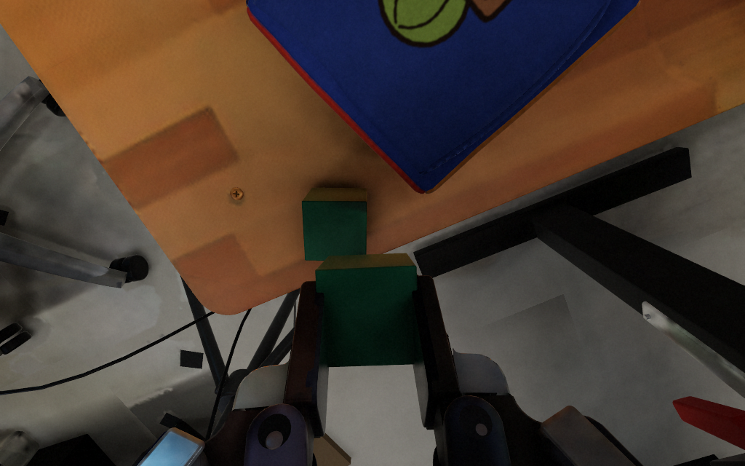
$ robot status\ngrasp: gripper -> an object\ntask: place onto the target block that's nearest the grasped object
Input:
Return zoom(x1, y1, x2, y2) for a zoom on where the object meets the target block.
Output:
zoom(260, 180, 500, 420)
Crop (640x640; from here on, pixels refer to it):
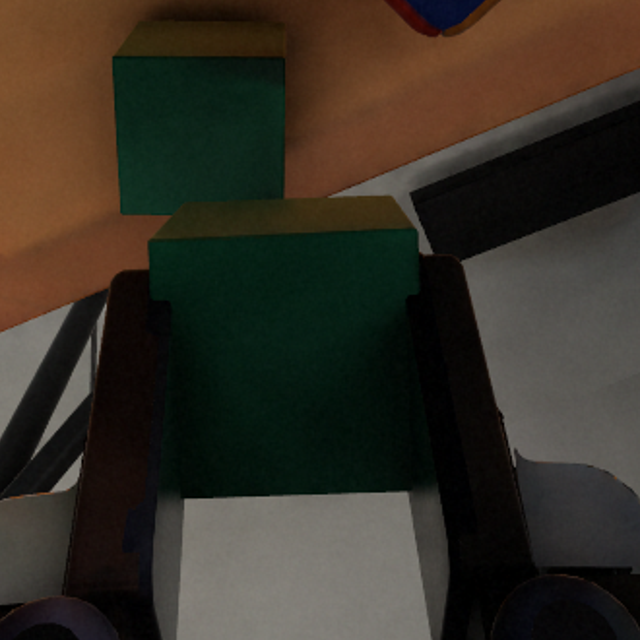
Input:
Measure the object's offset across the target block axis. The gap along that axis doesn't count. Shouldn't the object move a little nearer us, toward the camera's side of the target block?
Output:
Yes
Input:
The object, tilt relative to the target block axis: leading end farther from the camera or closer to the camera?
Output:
farther
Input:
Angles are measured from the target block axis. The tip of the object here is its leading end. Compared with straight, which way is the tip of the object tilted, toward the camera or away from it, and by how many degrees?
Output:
Away from the camera, 15°
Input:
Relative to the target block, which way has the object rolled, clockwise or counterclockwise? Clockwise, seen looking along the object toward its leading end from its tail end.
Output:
counterclockwise
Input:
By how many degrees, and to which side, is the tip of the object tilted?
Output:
3° to the right
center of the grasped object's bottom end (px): [291, 301]
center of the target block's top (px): [200, 139]
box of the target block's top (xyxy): [109, 55, 286, 217]
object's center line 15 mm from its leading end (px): [290, 330]
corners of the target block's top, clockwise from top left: [109, 55], [286, 56], [284, 217], [119, 216]
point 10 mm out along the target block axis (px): [194, 159]
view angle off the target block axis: 20°
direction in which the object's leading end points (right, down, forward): [0.00, -0.07, 1.00]
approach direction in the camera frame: [-0.01, -0.33, 0.94]
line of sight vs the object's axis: 14°
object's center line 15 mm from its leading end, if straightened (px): [292, 361]
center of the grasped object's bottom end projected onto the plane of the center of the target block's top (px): [291, 199]
